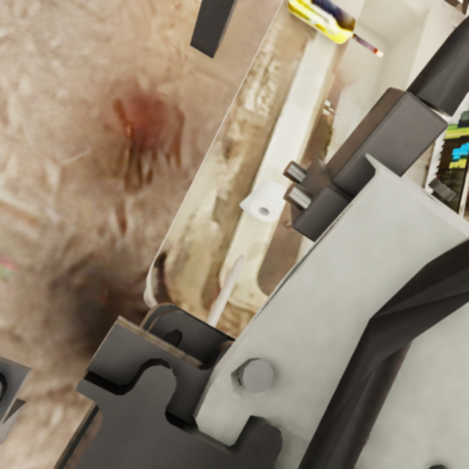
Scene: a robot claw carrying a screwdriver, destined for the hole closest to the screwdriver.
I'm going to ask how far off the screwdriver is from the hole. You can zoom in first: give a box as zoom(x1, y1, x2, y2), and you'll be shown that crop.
zoom(180, 180, 300, 300)
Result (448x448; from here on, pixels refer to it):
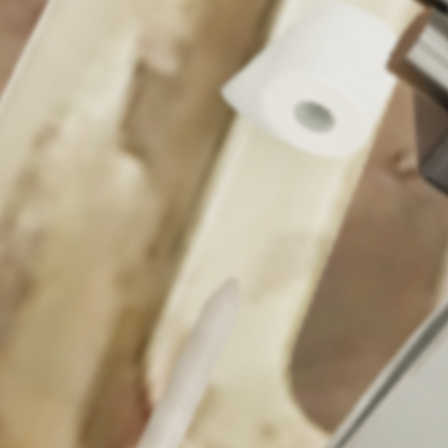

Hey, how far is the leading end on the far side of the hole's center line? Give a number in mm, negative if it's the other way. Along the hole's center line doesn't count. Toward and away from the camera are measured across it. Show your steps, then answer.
Leading end at (235, 278), hole at (314, 117)
Gap along the axis ≈ 31.4 mm
Pushed straight in, it lands at (309, 129)
Its miss has a component of 13.3 px to the far side
Scale that way ≈ 3.83 px/mm
Offset = 13.3 / 3.83 = 3.5 mm
Answer: +3.5

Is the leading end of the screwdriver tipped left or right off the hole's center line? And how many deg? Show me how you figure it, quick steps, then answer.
Leading end at (235, 278)
20 mm back along its center line: (184, 388)
If it were straight, that would be at (182, 386)
The difference has a component of 2.3 px right
At about 7.03 px/mm, that's 2.3 / 7.03 = 0.3 mm
Its rear end leans asin(0.3 / 20) = 1° that way, so its leading end points left
Answer: 1 degree left

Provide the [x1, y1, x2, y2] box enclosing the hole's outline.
[293, 101, 335, 132]

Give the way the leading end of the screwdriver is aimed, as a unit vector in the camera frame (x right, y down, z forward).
[0.38, -0.76, 0.53]
